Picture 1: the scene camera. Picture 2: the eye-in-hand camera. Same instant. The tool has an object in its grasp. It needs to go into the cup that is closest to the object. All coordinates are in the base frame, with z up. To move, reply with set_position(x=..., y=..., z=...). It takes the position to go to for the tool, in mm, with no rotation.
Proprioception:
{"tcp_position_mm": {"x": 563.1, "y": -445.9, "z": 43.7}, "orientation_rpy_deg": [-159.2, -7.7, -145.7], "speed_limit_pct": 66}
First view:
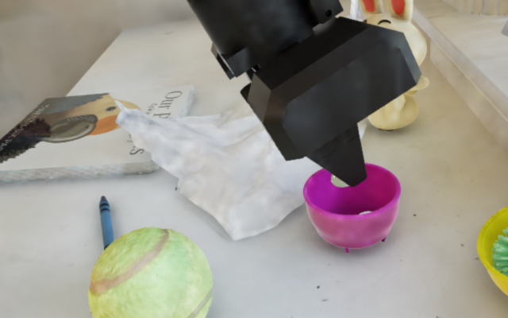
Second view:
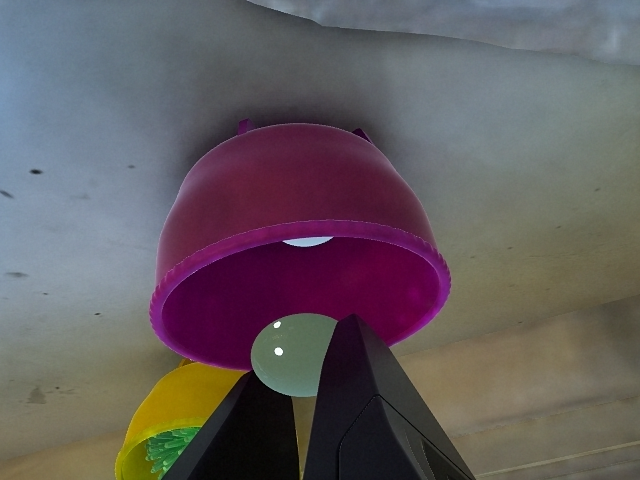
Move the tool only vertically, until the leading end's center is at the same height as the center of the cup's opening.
set_position(x=563.1, y=-445.9, z=37.2)
